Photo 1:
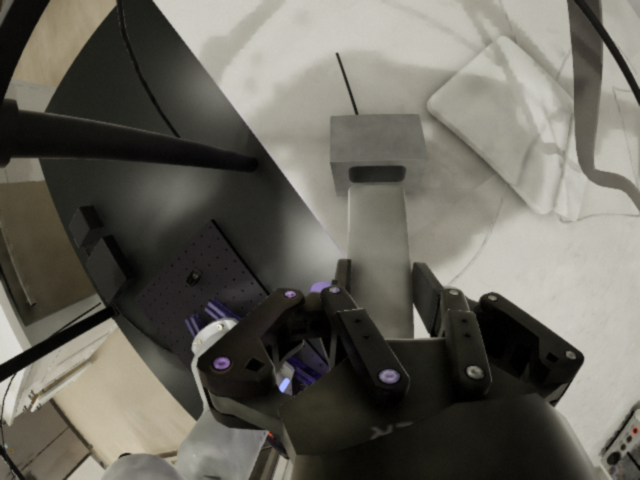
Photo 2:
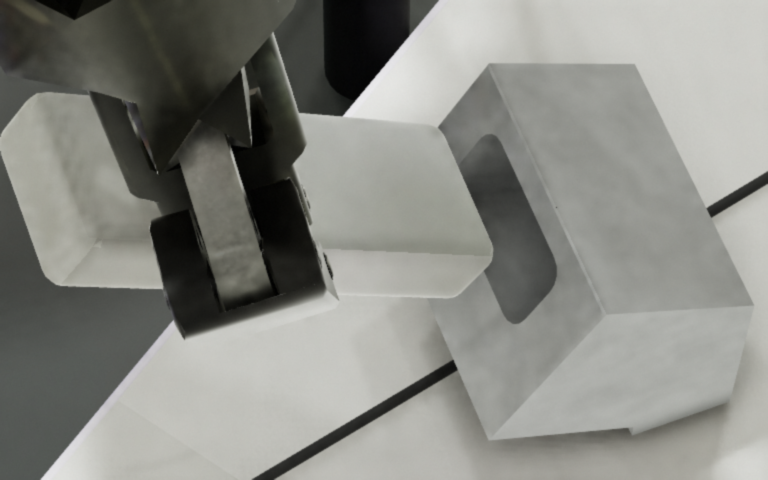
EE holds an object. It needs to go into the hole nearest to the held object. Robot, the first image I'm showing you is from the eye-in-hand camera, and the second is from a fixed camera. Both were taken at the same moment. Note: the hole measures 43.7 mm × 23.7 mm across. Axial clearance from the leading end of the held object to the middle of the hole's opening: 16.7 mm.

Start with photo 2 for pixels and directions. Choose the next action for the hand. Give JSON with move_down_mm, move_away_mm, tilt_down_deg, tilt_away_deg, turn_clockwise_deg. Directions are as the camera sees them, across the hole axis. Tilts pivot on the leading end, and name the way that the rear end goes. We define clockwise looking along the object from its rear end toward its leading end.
{"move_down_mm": 4.4, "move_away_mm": 2.6, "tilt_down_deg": 4, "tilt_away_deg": 5, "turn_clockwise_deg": 0}
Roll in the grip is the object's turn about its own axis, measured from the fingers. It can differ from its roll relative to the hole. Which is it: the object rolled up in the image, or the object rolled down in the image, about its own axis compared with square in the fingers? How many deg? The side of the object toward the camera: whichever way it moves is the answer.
Up, 7°
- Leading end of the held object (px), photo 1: (375, 190)
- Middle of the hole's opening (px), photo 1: (377, 174)
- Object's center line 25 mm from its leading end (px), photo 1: (377, 220)
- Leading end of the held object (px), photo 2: (451, 211)
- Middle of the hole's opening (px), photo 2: (502, 228)
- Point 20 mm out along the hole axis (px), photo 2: (434, 231)
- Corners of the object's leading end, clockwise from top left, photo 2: (444, 124), (502, 256), (459, 298), (403, 167)
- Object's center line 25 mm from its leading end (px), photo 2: (369, 206)
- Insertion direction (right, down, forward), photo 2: [0.81, -0.03, 0.59]
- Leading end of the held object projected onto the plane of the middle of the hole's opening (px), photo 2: (508, 209)
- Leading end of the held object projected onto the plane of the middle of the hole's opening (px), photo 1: (374, 171)
